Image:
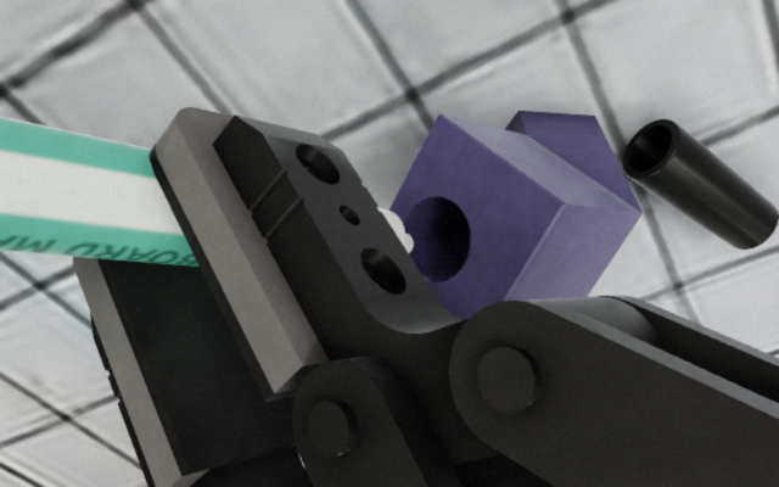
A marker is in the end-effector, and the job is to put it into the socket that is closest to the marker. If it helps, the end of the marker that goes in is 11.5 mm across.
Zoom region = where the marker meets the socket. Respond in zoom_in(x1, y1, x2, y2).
zoom_in(350, 140, 510, 300)
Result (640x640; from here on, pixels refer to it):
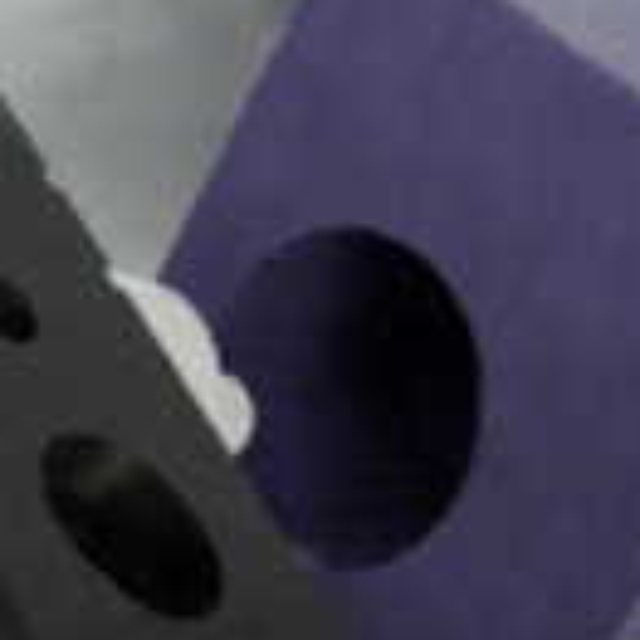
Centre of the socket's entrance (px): (337, 399)
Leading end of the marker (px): (244, 422)
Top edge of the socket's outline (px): (342, 226)
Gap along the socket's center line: 2.1 mm
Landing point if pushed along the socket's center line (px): (272, 422)

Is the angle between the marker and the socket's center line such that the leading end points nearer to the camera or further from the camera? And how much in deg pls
1.4° further

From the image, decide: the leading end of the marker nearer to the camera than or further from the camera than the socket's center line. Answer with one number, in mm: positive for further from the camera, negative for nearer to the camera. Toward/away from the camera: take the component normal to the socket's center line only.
+3.8

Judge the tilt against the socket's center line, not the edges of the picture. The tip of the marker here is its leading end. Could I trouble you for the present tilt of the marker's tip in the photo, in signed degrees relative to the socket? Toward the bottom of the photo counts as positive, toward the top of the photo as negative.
+4.4°

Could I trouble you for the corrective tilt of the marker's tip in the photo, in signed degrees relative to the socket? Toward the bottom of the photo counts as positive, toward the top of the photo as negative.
-4.4°
